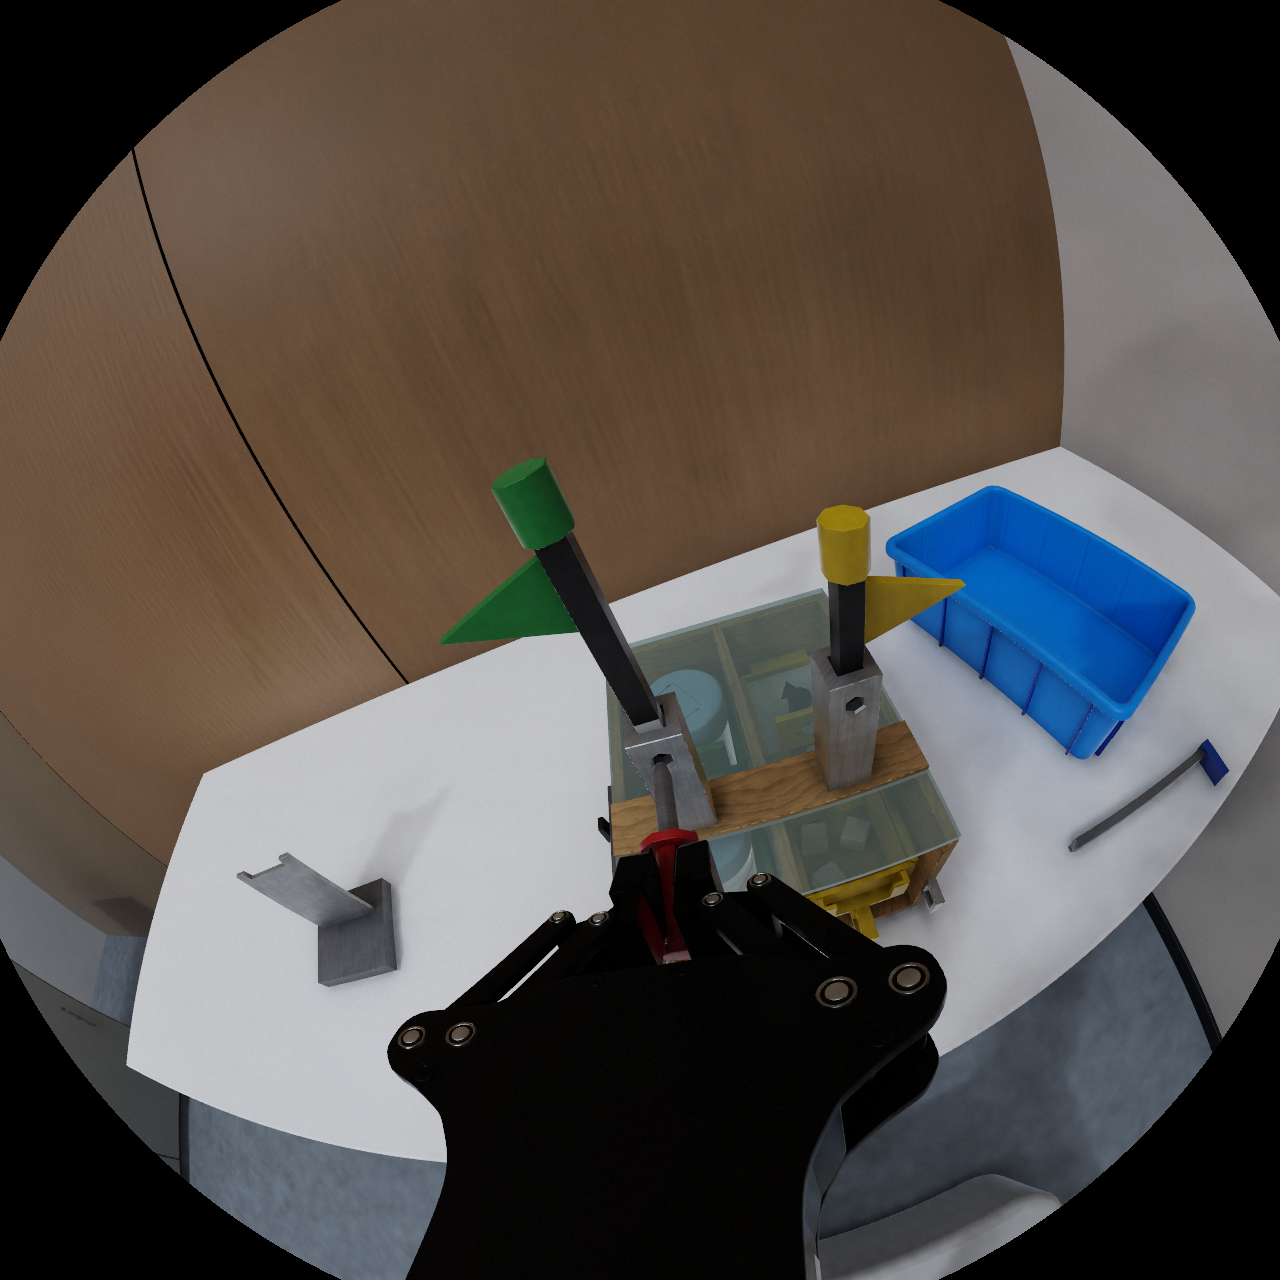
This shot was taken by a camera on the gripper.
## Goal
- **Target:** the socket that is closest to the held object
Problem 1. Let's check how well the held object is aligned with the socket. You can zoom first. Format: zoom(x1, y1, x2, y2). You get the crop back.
zoom(540, 650, 740, 850)
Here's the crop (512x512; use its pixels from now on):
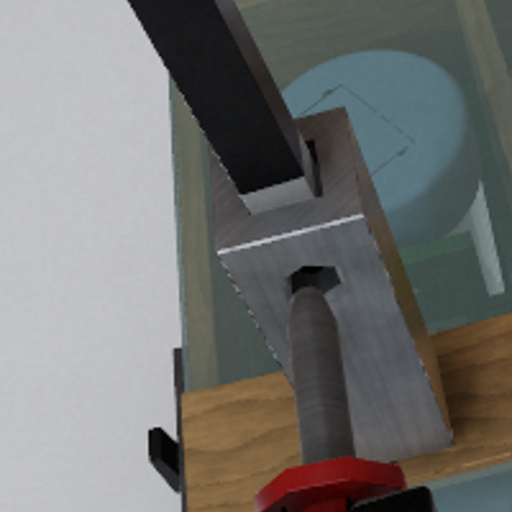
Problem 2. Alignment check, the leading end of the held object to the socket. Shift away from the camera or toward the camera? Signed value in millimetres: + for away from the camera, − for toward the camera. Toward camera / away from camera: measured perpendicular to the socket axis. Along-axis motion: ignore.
14
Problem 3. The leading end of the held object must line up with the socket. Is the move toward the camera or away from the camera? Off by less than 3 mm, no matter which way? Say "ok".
Away
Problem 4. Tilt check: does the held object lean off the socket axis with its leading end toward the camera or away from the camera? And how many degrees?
Toward, 1°
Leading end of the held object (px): (308, 292)
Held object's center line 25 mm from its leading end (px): (331, 475)
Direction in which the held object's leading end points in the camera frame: [-0.08, -0.64, 0.76]
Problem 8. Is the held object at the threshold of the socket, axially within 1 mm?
No
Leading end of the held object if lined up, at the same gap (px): (323, 353)
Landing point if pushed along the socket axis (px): (298, 222)
